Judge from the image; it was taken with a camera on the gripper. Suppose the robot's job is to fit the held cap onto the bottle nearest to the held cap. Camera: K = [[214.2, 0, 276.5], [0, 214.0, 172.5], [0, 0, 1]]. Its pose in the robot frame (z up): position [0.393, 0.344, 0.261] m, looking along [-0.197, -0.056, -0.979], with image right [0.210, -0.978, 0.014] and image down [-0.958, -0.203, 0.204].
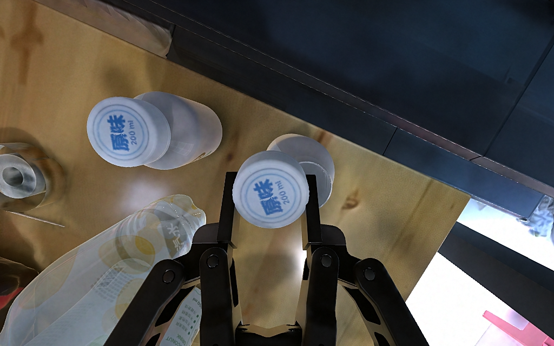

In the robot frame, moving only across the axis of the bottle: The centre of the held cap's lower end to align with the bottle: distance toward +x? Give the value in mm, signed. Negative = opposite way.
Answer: 0.6
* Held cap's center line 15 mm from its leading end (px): (270, 195)
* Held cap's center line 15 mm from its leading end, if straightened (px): (271, 191)
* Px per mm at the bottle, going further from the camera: 1.6
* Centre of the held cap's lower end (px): (271, 183)
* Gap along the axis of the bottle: 6.0 mm
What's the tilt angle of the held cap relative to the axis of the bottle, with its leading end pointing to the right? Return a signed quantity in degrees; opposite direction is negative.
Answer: 3
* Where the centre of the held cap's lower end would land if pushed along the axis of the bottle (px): (271, 181)
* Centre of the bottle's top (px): (305, 187)
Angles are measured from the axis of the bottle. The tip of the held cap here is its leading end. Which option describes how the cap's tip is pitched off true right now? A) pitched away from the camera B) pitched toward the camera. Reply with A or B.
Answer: B
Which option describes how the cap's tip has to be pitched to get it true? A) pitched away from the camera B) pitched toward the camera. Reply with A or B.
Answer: A
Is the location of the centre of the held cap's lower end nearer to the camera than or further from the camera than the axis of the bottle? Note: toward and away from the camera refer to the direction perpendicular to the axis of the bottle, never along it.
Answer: Nearer
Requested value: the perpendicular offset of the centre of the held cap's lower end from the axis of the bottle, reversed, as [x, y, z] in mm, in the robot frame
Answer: [0.6, -20.8, 0.0]
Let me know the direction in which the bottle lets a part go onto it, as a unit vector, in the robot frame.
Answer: [0.00, 0.00, -1.00]
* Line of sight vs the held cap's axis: 23°
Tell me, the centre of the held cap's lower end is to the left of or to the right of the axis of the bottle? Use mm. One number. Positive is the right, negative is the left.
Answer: -18.9
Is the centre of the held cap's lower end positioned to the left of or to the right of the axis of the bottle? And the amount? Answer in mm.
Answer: Left, 18.9 mm
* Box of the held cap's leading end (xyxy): [236, 150, 305, 213]
